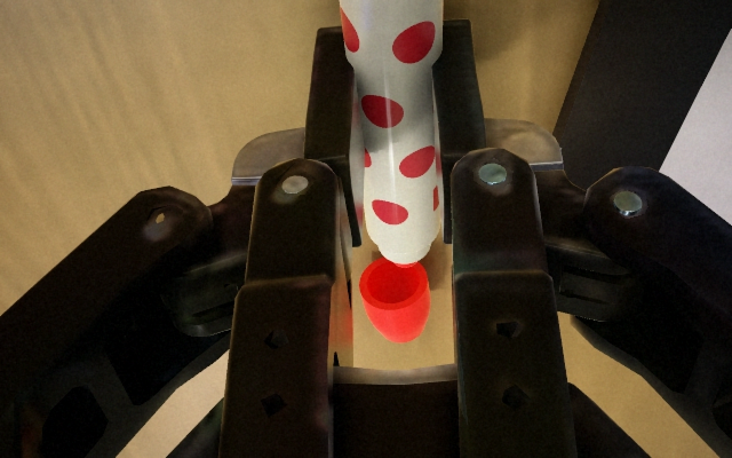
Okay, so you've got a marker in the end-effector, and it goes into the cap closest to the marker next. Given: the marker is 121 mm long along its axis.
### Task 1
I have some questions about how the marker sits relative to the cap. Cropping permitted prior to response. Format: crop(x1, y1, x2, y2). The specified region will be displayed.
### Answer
crop(280, 80, 530, 330)
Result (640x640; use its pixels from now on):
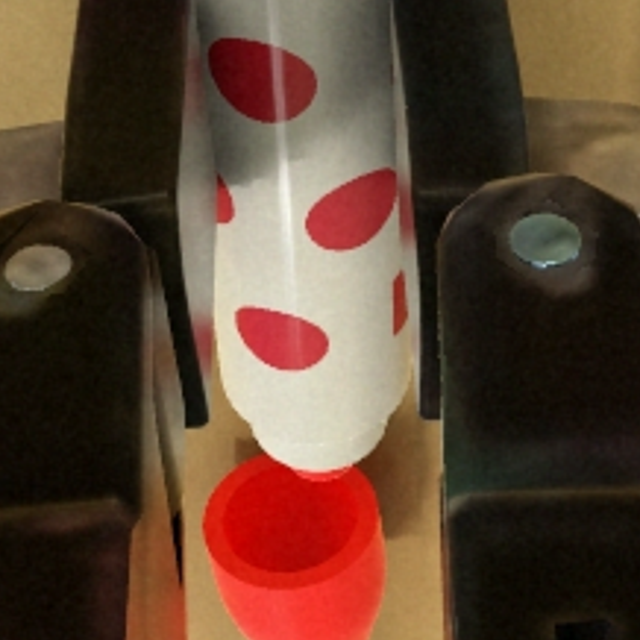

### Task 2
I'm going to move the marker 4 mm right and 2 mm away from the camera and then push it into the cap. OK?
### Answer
No. That move goes the wrong way. Swing the marker's rear end 4° left and 7° away from the camera, pivoting on its leading end. Move the marker 4 mm left and 2 mm away from the camera. Then push it straight in.

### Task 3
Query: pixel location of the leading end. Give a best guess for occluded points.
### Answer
[321, 457]

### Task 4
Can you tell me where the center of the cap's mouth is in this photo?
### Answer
[289, 517]

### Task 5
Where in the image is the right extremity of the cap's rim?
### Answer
[357, 503]

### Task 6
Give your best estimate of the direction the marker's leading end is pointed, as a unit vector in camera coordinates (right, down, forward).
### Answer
[0.07, 0.56, 0.82]

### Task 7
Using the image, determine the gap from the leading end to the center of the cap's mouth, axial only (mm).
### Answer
11 mm

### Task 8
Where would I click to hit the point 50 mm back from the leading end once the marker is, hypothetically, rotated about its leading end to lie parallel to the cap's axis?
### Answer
[243, 51]

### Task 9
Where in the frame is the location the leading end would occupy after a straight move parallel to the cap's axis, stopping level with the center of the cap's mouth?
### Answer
[334, 524]
